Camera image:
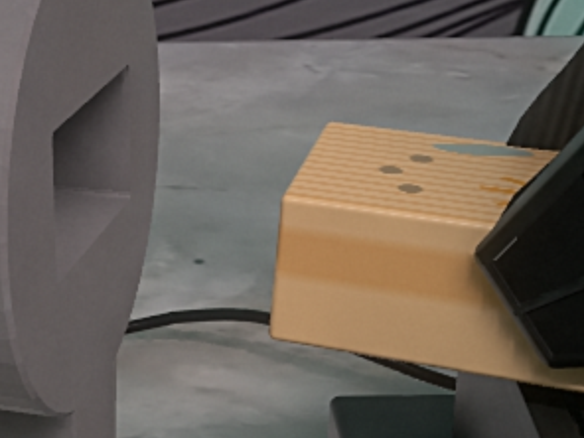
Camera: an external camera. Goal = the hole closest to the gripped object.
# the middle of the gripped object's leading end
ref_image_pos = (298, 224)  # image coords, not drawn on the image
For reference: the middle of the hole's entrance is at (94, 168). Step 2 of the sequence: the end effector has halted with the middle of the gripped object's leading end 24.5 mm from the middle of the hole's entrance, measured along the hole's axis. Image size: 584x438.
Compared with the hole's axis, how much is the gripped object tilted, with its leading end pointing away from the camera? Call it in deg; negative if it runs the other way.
-0.9
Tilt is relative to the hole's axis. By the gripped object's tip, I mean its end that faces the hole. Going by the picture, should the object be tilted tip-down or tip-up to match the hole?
tip-down
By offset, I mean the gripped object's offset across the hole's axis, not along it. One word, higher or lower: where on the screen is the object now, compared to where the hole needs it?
lower
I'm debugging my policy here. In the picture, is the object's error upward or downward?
Downward
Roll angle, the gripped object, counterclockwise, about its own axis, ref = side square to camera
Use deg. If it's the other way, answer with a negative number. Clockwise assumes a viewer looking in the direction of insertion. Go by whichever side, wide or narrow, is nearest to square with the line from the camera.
+21.3
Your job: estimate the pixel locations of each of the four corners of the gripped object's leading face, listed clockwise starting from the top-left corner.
(326, 119), (313, 248), (266, 341), (280, 195)
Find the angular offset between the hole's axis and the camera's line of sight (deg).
73.0°
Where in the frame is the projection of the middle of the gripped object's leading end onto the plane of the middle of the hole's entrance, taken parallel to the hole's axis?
(94, 206)
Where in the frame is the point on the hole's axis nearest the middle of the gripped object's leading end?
(300, 185)
